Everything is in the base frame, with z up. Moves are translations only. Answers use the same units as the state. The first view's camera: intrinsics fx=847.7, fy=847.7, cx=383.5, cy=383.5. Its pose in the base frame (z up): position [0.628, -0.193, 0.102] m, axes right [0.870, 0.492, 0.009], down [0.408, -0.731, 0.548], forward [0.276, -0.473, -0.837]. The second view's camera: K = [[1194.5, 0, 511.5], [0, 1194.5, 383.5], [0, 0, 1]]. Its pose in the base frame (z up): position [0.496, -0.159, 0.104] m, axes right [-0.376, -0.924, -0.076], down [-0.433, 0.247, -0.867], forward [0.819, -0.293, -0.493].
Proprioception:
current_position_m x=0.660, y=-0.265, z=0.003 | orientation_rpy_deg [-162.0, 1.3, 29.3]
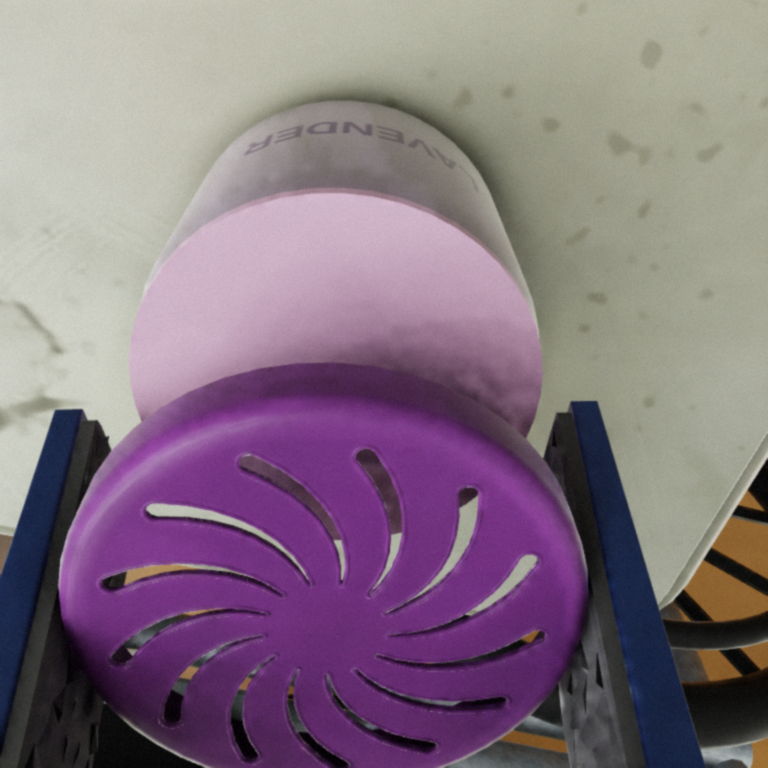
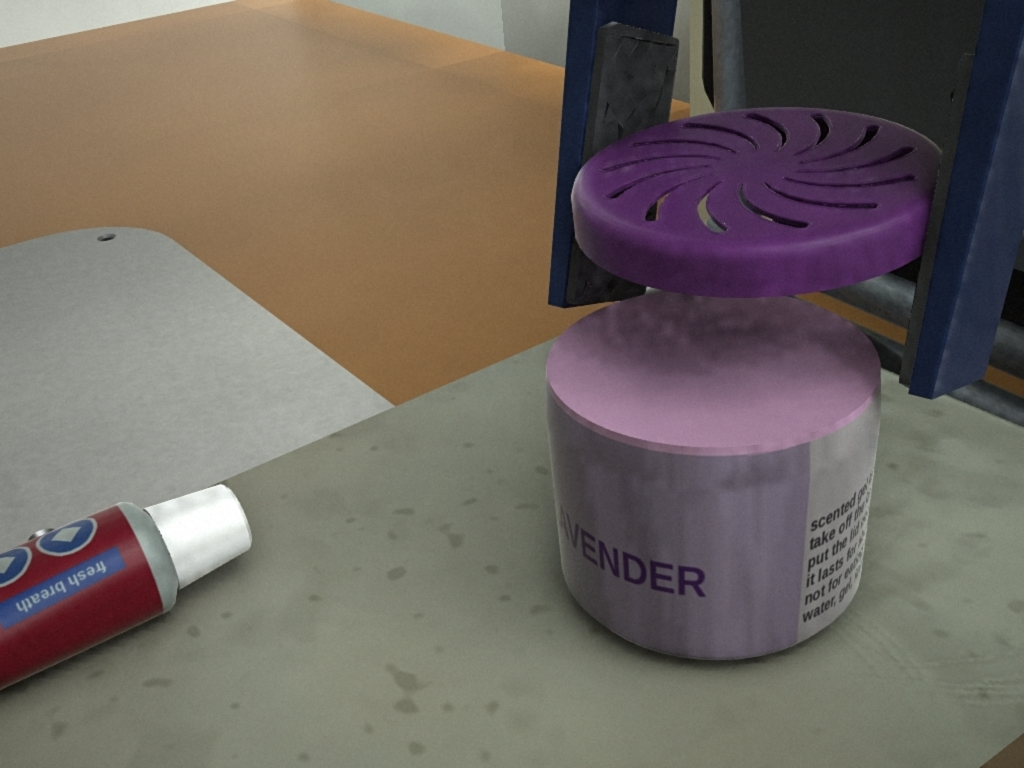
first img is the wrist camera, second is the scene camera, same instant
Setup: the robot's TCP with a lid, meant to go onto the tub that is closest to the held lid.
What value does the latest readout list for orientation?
[-162.0, 1.3, 29.3]
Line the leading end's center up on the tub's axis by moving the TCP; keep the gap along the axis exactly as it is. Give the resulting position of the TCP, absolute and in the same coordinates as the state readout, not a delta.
x=0.654, y=-0.252, z=0.003
